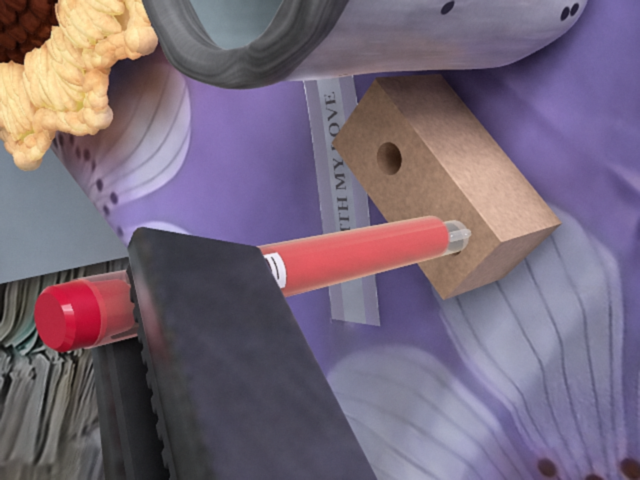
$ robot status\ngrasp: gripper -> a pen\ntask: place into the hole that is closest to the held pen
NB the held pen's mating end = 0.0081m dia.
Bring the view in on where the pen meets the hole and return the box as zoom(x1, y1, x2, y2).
zoom(410, 130, 560, 280)
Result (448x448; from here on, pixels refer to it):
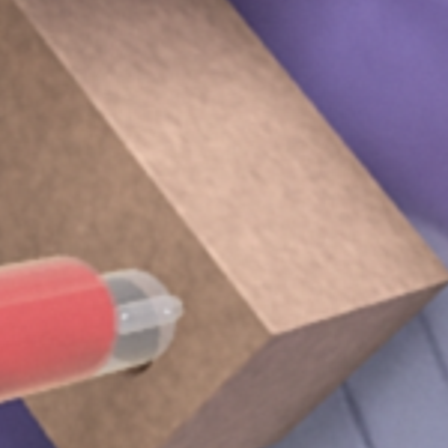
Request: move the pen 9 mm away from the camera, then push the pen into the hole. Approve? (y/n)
No. Tilt the pen's back end 8 deg away from the camera, pivoting on its leading end. Then make that move, and guide it straight in.
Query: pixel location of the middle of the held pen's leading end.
x=175, y=306
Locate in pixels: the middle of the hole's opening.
x=116, y=327
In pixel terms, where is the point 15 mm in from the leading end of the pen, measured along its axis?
x=88, y=327
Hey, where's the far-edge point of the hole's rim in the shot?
x=77, y=338
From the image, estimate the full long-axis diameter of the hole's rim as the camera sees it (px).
104
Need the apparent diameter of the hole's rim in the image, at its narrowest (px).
82
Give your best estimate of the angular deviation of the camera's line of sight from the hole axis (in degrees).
39
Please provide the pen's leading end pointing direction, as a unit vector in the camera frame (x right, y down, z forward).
[0.63, -0.12, 0.77]
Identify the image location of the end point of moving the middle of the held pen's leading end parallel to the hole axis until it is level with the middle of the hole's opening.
x=192, y=302
